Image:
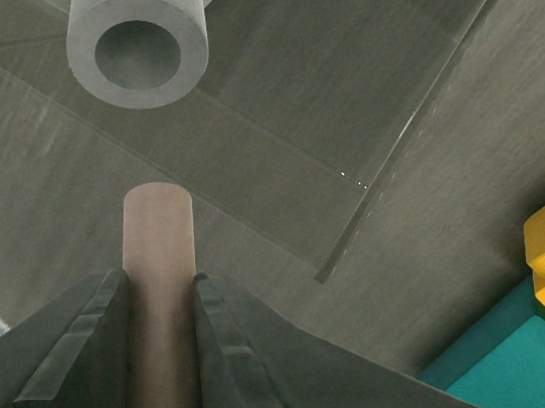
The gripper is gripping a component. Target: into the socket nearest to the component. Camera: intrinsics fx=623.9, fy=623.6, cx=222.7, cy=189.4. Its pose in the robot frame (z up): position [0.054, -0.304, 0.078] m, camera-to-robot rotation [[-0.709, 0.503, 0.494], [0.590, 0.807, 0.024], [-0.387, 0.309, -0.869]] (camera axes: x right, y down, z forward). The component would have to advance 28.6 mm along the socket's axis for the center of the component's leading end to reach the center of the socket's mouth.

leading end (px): (157, 201)
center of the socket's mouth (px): (138, 57)
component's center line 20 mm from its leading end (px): (159, 303)
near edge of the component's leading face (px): (158, 182)
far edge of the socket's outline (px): (139, 90)
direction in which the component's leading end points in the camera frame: [-0.07, -0.83, 0.56]
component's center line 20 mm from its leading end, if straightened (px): (160, 297)
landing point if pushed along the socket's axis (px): (155, 97)

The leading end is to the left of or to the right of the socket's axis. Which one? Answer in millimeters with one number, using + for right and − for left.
3.2

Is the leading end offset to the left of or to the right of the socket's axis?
right

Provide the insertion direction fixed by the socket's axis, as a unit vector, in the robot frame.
[0.00, -0.65, -0.76]

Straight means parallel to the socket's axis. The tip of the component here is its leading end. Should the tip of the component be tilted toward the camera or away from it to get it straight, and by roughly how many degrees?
Away from the camera, 6°

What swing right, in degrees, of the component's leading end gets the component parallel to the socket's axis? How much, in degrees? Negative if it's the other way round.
0

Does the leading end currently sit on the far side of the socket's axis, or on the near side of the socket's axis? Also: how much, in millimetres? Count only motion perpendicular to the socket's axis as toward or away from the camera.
far side, 10.3 mm

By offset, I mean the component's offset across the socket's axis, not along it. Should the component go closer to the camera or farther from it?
Closer
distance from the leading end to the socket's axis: 10.8 mm
